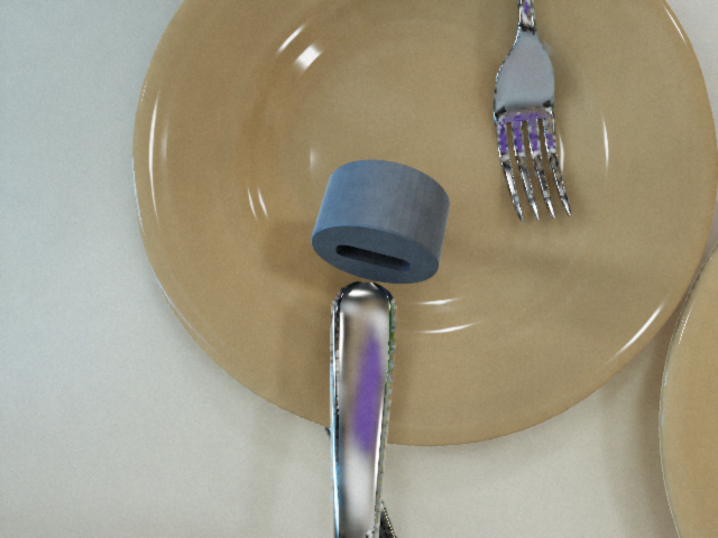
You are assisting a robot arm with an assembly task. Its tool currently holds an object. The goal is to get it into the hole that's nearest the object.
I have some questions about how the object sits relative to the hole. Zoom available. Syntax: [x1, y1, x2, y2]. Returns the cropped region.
[130, 128, 540, 538]
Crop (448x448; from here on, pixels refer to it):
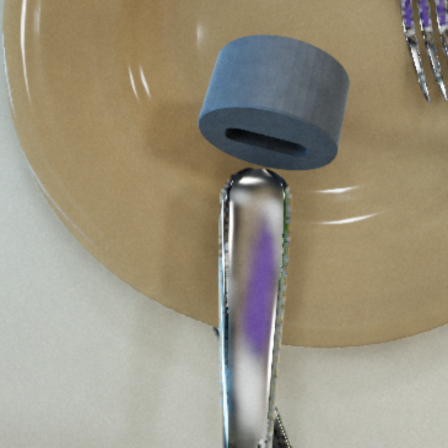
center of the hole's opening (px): (266,142)
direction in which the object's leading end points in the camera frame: [0.04, -0.95, 0.31]
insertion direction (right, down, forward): [0.23, -0.90, 0.36]
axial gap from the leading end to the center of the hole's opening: 6.0 mm
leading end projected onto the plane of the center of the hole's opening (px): (262,150)
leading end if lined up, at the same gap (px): (261,162)
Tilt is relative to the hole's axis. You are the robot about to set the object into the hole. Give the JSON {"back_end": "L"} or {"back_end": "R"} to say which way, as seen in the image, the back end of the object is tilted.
{"back_end": "R"}
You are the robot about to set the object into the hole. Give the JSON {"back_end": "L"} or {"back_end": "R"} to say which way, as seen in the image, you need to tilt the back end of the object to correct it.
{"back_end": "L"}
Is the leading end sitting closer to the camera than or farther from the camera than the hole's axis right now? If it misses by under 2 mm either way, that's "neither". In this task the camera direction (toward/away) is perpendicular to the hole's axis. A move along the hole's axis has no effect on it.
farther
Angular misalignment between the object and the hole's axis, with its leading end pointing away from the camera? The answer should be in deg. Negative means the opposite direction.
-3
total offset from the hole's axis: 6.0 mm
